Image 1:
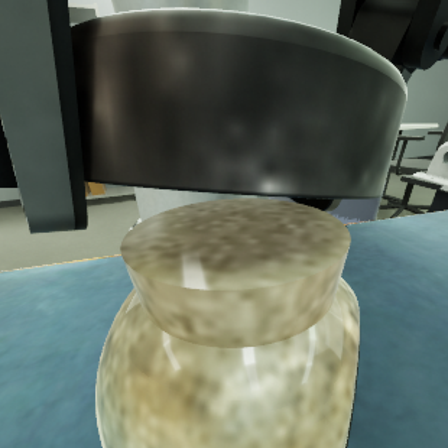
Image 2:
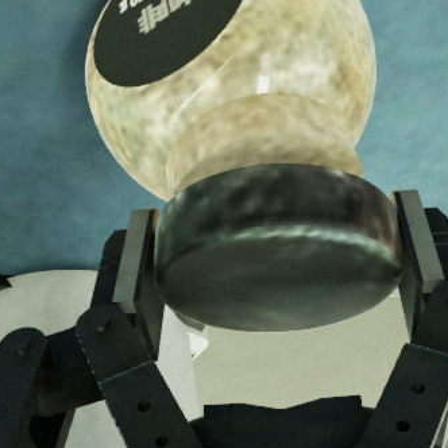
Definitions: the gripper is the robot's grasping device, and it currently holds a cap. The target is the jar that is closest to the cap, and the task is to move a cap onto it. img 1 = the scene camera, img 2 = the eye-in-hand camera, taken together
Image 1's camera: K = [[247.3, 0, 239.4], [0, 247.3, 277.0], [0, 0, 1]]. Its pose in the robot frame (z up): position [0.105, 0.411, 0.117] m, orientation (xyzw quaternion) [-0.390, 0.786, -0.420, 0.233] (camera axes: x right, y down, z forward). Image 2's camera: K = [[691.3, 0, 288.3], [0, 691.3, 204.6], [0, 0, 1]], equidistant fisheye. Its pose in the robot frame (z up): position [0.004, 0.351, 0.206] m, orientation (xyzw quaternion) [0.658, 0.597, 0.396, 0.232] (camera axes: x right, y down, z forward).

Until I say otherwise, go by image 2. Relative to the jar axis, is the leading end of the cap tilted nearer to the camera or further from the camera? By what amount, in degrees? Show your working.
If it were straight, the cap would be seen about 57° from end-on
It's seen about 60° from end-on
Its tail end leans 60 - 57 = 3° further from the camera, so its leading end points nearer to the camera
So: Nearer, 3°
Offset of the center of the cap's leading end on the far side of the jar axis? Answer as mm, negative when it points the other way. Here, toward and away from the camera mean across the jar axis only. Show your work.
Image 2: leading end at (276, 232), jar at (268, 198)
Image 1: leading end at (228, 184), jar at (235, 227)
Let g be the gap along the axis, d the offset away from image 2's camera, and s the offset to the right in image 2
s ≈ -0.5 mm
In image 2 it looks 9.3 mm out along the axis: 0.81 g + 0.59 d = 9.3
In image 1 it looks -1.1 mm across the axis (right is positive): -0.69 d - 0.72 s = -1.1
Solving: g = 9.9 mm, d = 2.1 mm
So: 2.1
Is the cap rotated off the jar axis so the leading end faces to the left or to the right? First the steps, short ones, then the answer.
Leading end at (276, 232)
10 mm back along its center line: (278, 266)
If it were straight, that would be at (285, 263)
The difference has a component of 7.6 px to the left
At about 3.84 px/mm, that's 7.6 / 3.84 = 2.0 mm
Its tail end leans asin(2.0 / 10) = 12° that way, so its leading end points to the right
So: Right
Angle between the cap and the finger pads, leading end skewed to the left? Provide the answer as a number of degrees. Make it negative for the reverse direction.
0
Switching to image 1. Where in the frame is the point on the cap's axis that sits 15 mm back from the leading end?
(231, 109)
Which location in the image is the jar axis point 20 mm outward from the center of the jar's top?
(230, 136)
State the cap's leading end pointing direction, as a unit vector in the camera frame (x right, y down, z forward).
[-0.06, 0.92, 0.38]
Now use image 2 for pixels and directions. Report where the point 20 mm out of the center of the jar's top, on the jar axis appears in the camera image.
(286, 258)
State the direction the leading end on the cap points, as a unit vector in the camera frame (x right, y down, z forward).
[-0.06, -0.85, 0.53]
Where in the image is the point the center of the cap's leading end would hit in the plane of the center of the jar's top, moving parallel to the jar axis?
(268, 203)
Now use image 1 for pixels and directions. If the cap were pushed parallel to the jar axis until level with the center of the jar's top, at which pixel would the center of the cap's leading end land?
(230, 225)
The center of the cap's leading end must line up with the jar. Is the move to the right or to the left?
Right
